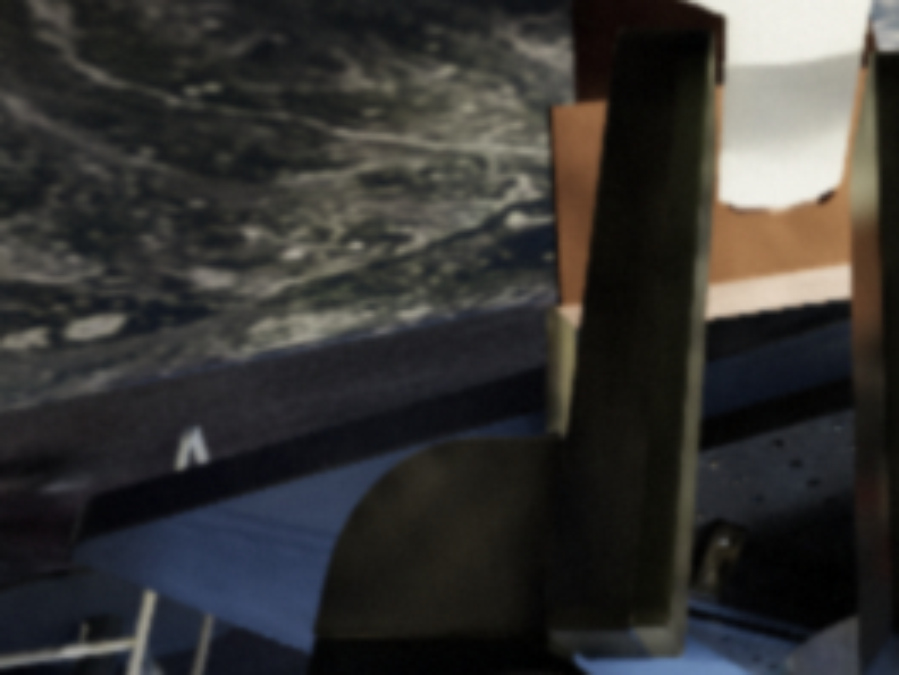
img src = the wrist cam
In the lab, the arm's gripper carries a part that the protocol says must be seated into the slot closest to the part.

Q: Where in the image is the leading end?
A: (781, 200)
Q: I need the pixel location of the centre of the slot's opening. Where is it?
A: (782, 201)
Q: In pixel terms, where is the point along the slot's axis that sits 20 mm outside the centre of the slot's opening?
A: (791, 171)
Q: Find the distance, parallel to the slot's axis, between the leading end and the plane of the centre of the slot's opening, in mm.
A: Can't tell exactly when looking along the axis: probably 19 to 37 mm. A side view would settle it.
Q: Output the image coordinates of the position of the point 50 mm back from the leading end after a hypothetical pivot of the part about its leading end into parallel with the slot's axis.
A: (816, 83)
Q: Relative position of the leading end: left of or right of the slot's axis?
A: left
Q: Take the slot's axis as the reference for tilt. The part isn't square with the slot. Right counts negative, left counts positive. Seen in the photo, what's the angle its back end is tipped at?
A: 3.3°
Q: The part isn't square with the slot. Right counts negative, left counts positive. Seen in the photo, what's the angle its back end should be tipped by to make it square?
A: -3.3°
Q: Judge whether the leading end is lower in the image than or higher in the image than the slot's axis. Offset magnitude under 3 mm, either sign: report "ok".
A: lower
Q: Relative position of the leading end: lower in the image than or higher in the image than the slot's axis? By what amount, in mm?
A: lower, 4 mm
